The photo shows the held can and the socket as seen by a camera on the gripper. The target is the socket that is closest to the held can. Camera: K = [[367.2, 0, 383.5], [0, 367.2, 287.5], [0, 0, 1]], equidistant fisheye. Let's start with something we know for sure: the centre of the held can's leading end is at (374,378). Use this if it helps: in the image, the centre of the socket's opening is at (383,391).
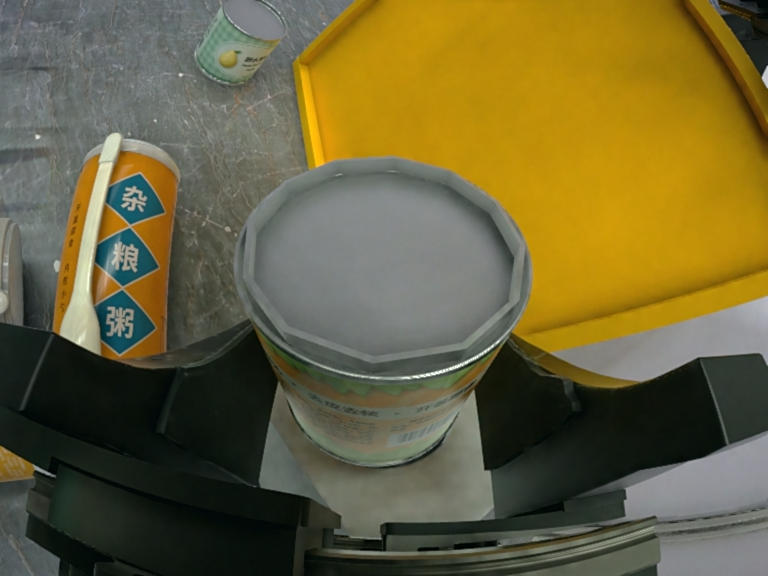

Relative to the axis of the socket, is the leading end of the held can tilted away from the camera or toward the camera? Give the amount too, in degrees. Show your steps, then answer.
If it were straight, the held can would be seen about 24° from end-on
It's seen about 24° from end-on
Its rear end leans 24 - 24 = 0°
Answer: 0°
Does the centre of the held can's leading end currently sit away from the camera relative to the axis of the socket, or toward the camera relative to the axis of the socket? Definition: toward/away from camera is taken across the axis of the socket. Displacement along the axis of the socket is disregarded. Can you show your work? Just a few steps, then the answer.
Leading end at (374,378), socket at (383,391)
Gap along the axis ≈ 26.2 mm
Pushed straight in, it lands at (373,400)
Its miss has a component of 9.2 px toward the camera
Scale that way ≈ 1.85 px/mm
Offset = 9.2 / 1.85 = 5.0 mm
Answer: toward
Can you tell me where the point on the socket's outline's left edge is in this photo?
(306,382)
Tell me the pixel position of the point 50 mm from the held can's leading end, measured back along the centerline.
(379,312)
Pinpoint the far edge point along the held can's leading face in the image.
(383,306)
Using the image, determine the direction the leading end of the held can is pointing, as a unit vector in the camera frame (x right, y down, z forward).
[-0.05, 0.62, 0.78]
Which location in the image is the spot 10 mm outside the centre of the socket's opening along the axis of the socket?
(384,383)
